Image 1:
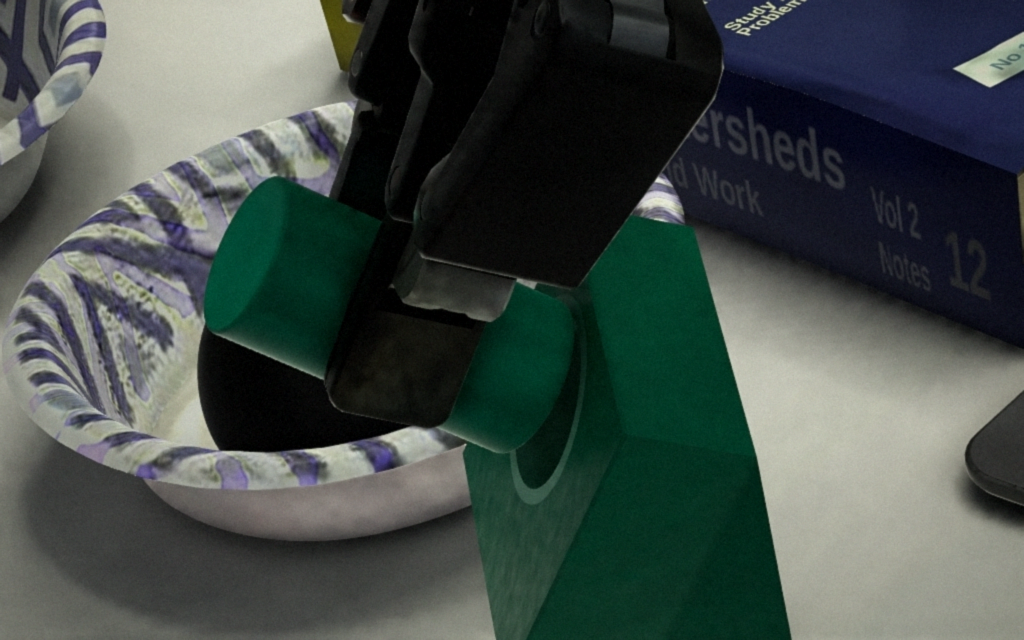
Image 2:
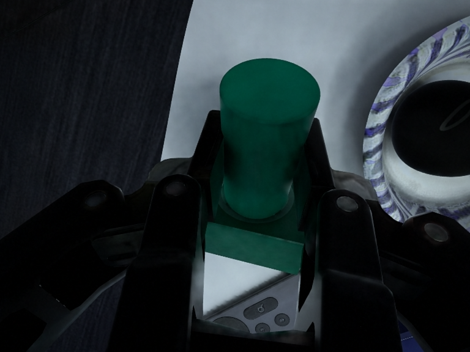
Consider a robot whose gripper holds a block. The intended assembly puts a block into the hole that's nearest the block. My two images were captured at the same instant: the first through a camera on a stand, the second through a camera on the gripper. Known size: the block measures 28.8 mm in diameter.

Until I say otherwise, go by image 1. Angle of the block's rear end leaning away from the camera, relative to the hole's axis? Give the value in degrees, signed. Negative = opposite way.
-7
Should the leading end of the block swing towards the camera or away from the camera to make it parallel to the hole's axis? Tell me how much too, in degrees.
towards, 7°
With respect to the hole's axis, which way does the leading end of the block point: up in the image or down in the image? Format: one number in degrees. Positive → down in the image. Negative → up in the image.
12
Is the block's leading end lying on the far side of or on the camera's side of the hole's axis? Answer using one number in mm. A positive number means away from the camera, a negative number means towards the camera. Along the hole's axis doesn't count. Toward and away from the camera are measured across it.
-1.5
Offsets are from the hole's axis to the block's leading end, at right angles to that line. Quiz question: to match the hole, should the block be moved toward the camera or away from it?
Away from it
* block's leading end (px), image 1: (530, 377)
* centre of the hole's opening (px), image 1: (547, 399)
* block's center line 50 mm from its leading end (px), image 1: (283, 270)
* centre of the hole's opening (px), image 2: (254, 191)
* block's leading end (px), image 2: (255, 190)
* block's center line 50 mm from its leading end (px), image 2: (267, 107)
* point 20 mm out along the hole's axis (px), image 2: (258, 159)
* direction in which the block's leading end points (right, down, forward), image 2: [-0.01, 0.56, 0.83]
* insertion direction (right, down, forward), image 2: [-0.03, 0.74, 0.67]
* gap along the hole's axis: 4.3 mm
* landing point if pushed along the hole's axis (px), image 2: (254, 197)
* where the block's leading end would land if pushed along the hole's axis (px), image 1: (553, 381)
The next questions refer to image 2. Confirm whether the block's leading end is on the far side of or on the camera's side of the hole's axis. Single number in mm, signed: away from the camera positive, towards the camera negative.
-3.5
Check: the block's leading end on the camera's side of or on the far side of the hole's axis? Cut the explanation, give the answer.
camera's side
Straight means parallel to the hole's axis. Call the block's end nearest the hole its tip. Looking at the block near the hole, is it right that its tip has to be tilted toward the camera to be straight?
Yes
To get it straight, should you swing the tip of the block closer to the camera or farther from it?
closer
